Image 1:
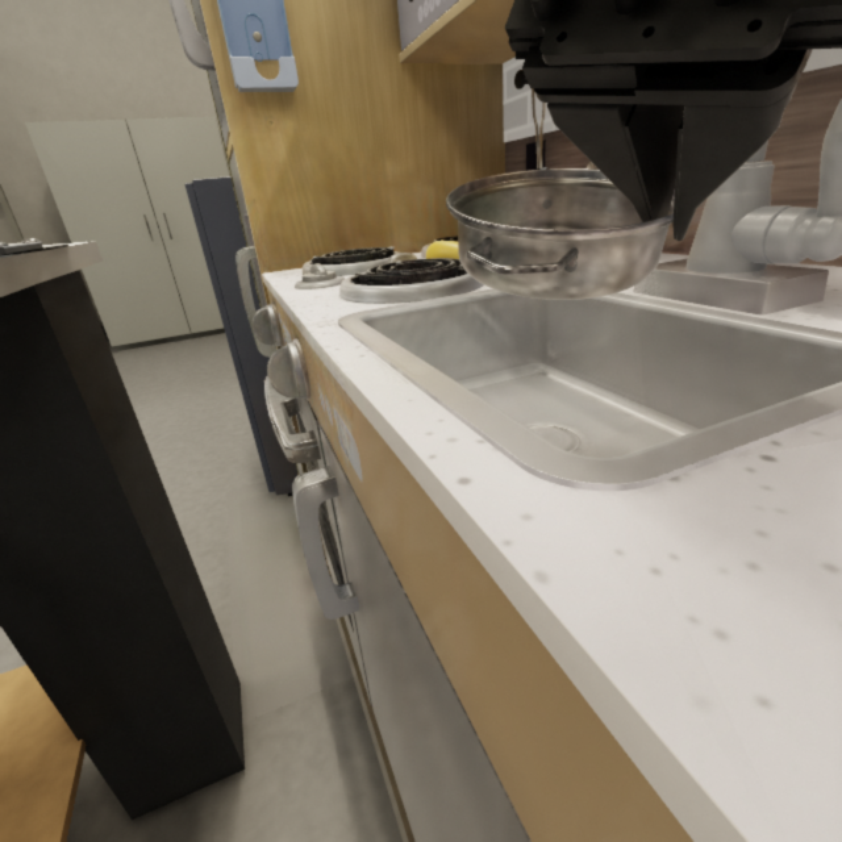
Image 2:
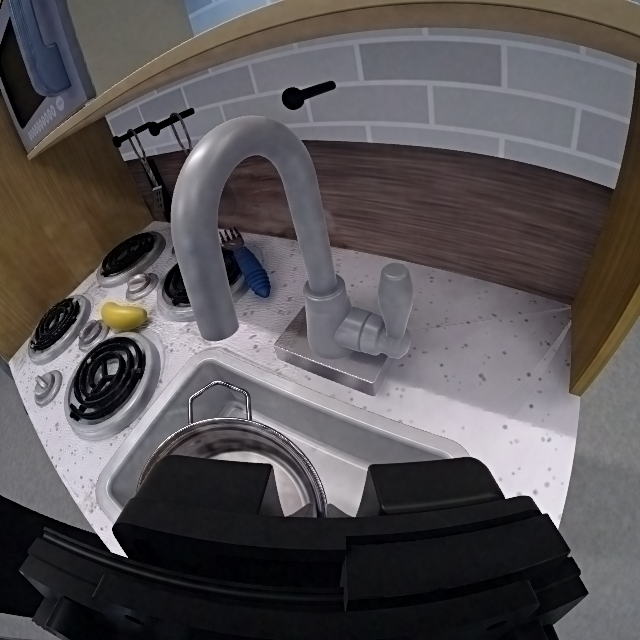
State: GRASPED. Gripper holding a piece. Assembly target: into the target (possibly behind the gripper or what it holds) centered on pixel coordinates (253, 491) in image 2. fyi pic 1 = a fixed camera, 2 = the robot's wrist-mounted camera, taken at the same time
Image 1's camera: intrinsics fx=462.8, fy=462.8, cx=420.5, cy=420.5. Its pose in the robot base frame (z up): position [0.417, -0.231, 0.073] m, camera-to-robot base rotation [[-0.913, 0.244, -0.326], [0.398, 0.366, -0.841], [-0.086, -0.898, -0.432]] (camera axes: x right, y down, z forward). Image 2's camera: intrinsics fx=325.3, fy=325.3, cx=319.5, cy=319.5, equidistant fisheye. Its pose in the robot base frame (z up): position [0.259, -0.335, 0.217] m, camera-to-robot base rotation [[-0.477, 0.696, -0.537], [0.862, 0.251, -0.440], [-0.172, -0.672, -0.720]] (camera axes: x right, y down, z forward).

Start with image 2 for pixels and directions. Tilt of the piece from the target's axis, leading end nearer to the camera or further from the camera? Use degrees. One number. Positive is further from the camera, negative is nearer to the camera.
13
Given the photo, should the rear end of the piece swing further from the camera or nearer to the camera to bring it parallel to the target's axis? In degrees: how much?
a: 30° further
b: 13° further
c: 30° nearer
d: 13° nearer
b
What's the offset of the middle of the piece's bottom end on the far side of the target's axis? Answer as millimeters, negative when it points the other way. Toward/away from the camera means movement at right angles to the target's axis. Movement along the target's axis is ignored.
-16
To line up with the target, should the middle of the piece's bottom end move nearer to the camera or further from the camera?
further
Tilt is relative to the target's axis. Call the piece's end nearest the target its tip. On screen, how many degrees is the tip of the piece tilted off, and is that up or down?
5°, up
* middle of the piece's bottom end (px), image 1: x=553, y=265
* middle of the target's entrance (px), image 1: x=554, y=329
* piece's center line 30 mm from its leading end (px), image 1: x=561, y=196
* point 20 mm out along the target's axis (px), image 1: x=556, y=292
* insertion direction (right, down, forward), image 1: [0.09, 0.90, 0.43]
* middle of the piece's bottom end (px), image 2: x=238, y=512
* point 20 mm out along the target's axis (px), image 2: x=242, y=484
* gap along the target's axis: 37 mm
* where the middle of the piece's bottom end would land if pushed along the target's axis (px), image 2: x=260, y=522
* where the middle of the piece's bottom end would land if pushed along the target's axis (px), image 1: x=550, y=342
